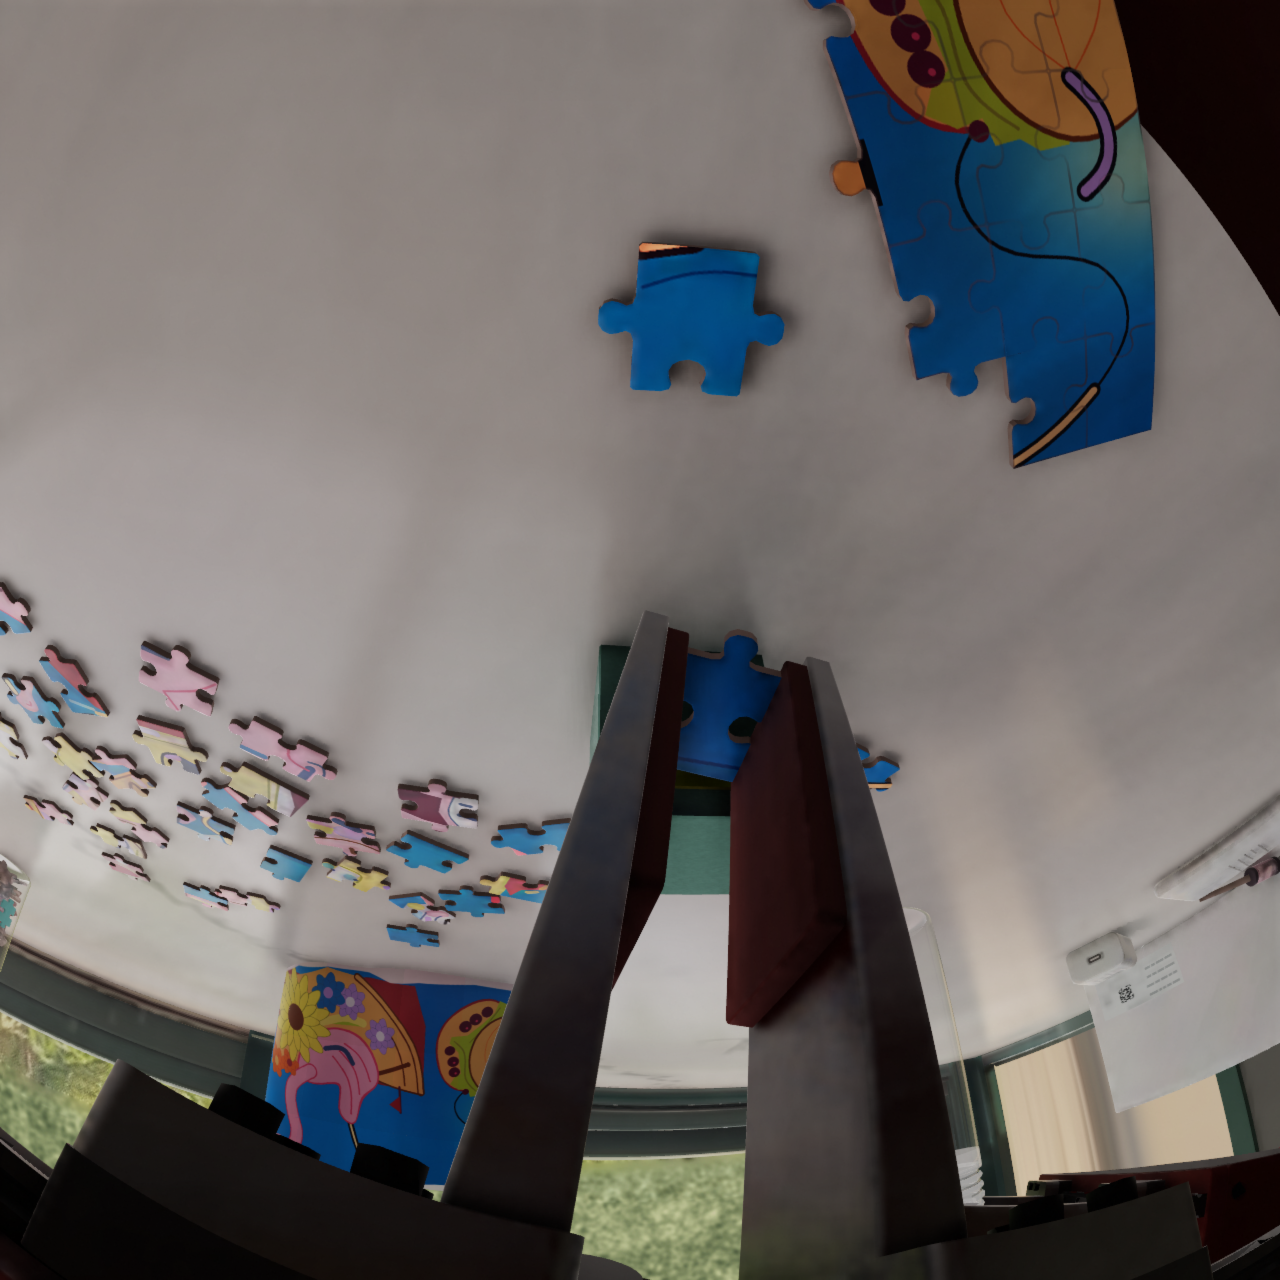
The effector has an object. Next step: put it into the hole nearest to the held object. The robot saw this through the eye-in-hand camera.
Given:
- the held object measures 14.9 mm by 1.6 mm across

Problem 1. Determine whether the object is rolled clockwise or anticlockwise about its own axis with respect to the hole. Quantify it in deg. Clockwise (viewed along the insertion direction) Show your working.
Across its leading end, its midline runs from [642, 757] to [737, 780]
Matched to the hole, that would run from [642, 763] to [736, 774]
So it's rolled about 9° clockwise
=> 9 degrees clockwise
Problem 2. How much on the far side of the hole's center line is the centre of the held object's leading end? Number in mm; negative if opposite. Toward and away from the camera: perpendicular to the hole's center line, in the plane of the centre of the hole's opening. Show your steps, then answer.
Leading end at [690, 769], hole at [689, 773]
Gap along the axis ≈ 3.8 mm
Pushed straight in, it lands at [686, 783]
Its miss has a component of 9.9 px nearer to the camera
Scale that way ≈ 5.22 px/mm
Offset = 9.9 / 5.22 = 1.9 mm
=> -1.9
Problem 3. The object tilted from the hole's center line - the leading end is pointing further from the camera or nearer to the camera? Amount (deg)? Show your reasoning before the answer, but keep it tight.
Leading end at [690, 769]
20 mm back along its center line: [733, 663]
If it were straight, that would be at [717, 679]
The difference has a component of 23.1 px further from the camera
At about 5.41 px/mm, that's 23.1 / 5.41 = 4.3 mm
Its rear end leans asin(4.3 / 20) = 12° that way, so its leading end points nearer to the camera
=> 12 degrees nearer
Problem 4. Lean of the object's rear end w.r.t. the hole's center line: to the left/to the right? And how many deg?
4 degrees right
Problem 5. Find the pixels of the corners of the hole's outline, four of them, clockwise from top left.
[632, 759], [743, 763], [746, 787], [633, 784]
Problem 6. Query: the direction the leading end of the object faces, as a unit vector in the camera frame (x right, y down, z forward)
[-0.24, 0.81, 0.53]
